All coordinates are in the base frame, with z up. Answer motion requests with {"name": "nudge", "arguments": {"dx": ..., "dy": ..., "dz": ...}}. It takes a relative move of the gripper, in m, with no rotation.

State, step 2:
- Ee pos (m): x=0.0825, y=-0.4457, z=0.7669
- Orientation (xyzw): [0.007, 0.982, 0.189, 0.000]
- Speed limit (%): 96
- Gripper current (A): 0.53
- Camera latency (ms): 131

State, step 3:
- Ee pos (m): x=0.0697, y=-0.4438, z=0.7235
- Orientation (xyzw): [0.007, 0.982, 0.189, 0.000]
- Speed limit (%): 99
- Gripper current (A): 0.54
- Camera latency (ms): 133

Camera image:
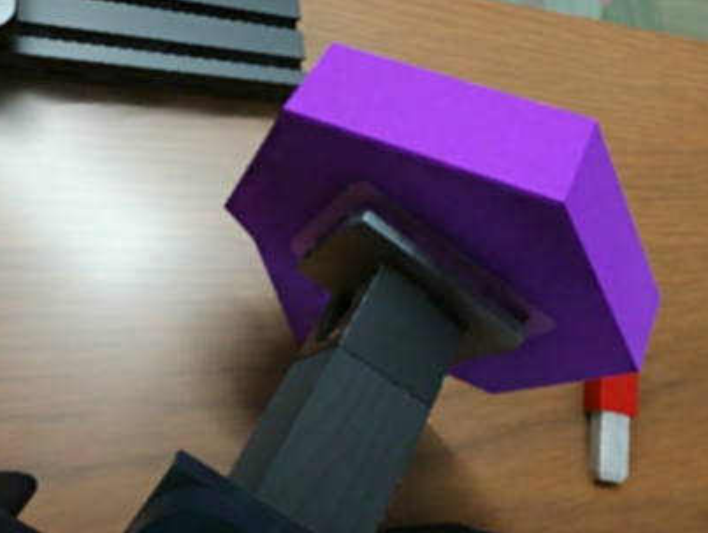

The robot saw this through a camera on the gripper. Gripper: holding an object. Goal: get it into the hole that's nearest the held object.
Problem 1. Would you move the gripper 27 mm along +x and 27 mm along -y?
{"name": "nudge", "arguments": {"dx": 0.0270, "dy": -0.0270, "dz": 0.0000}}
